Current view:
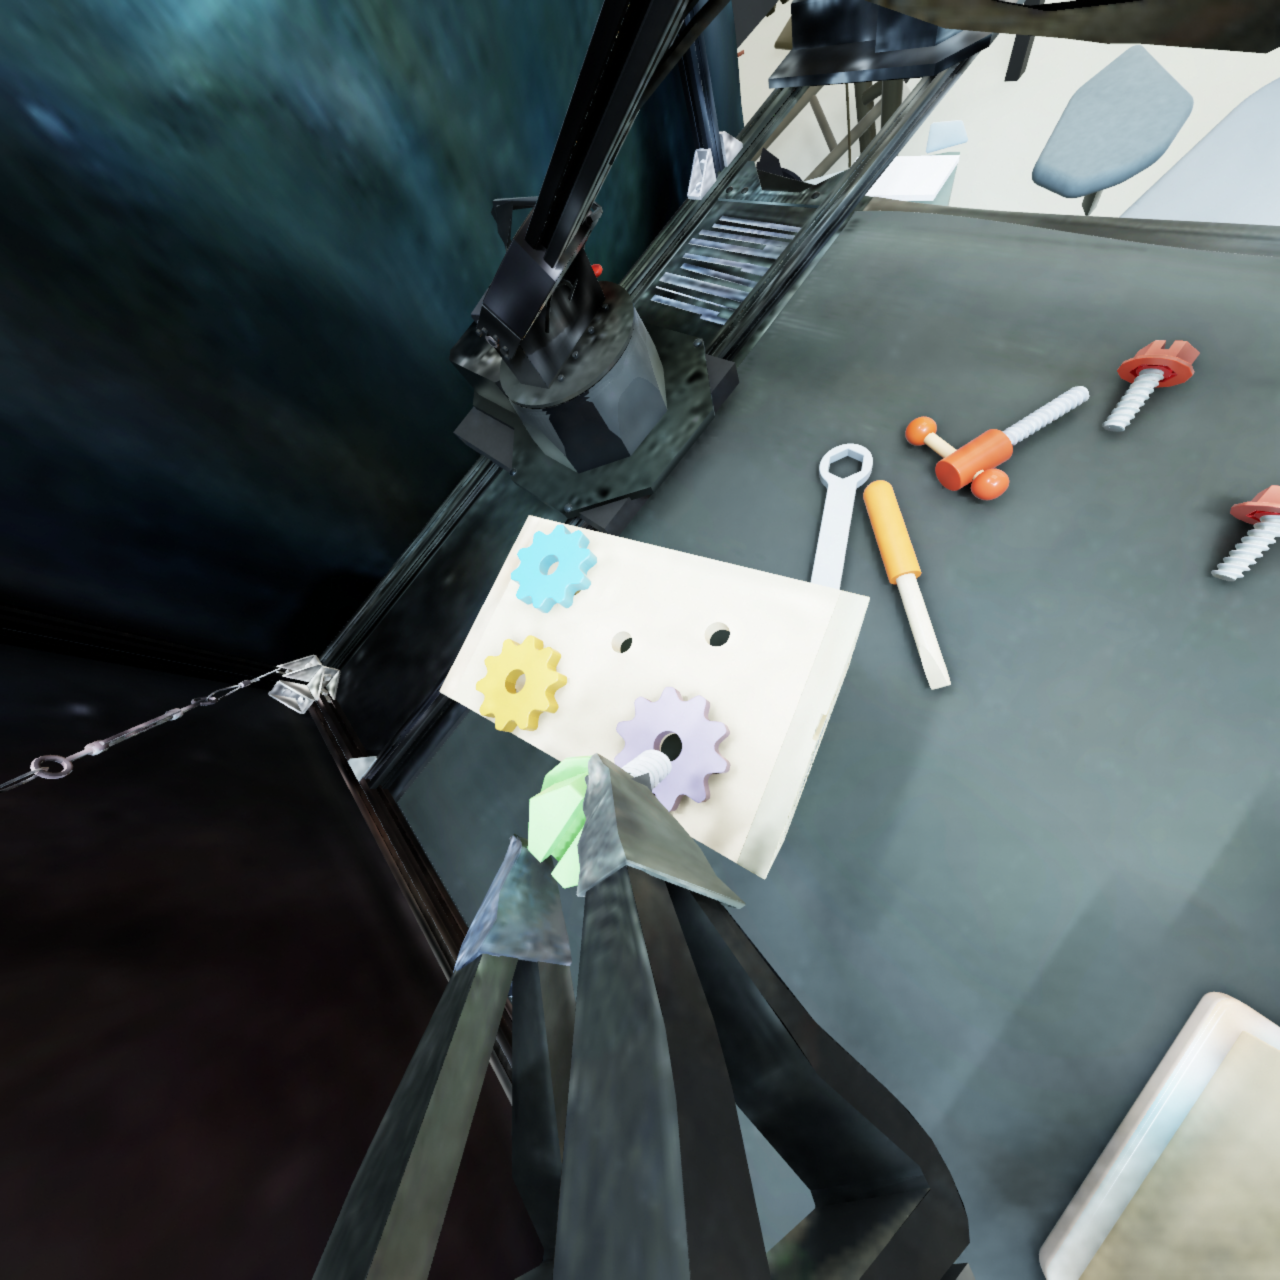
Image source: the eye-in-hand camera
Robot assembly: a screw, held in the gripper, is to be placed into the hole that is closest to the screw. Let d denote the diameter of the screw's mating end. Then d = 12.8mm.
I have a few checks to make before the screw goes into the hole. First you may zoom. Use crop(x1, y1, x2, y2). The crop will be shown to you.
crop(640, 720, 750, 830)
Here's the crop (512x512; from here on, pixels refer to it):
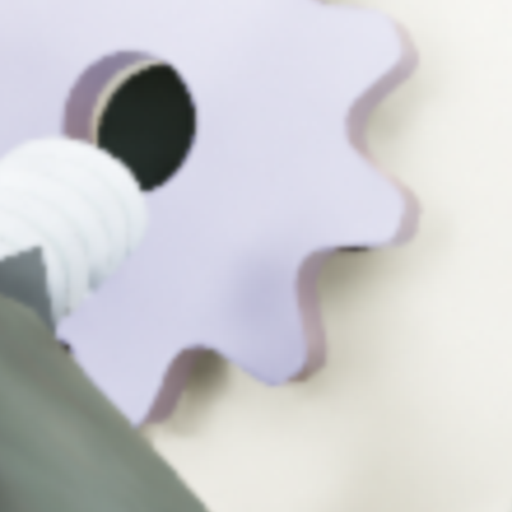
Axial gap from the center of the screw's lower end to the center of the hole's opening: 28.7 mm
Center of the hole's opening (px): (128, 121)

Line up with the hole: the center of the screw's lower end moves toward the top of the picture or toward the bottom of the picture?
Up

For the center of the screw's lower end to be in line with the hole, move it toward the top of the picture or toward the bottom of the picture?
Up
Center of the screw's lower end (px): (85, 199)
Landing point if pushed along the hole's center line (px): (189, 214)
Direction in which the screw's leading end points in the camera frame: [0.42, -0.06, 0.91]

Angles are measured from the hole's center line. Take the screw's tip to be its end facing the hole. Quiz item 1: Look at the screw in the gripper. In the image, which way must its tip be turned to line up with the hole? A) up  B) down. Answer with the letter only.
B

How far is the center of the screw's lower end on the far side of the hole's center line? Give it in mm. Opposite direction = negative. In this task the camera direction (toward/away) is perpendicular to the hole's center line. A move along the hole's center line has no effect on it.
-7.5

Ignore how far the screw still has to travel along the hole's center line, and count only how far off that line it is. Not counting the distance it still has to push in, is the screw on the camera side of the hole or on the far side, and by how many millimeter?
On the camera side, 7.5 mm.
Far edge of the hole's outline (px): (63, 109)
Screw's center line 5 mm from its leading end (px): (61, 219)
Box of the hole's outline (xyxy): [63, 51, 194, 193]
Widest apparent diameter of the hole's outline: 143 px
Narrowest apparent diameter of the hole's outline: 130 px
